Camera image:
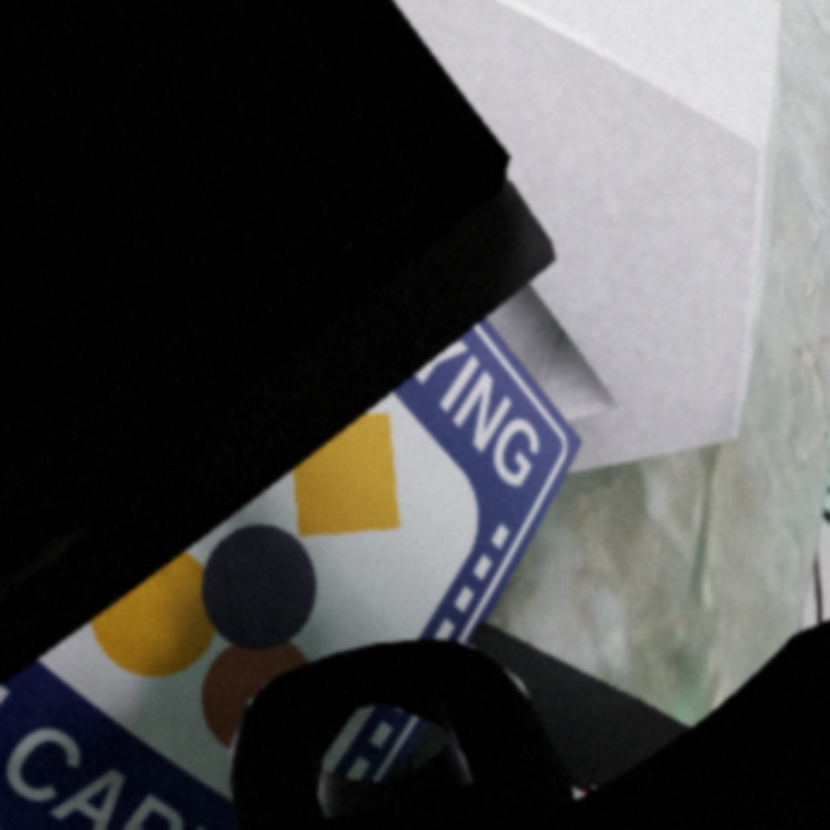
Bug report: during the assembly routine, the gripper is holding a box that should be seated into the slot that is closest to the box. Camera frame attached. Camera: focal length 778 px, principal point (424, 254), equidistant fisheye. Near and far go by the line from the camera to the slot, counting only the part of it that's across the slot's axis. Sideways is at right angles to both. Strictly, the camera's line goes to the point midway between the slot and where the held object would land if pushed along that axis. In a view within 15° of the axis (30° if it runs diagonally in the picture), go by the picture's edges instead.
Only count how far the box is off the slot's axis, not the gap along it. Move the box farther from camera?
No
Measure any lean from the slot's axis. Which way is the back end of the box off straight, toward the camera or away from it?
Away from the camera, by 5°.
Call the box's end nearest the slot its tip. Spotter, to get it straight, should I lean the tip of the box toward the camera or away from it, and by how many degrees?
Away from the camera, 5°
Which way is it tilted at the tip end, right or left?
right
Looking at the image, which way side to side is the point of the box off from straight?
Right
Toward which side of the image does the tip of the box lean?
Right
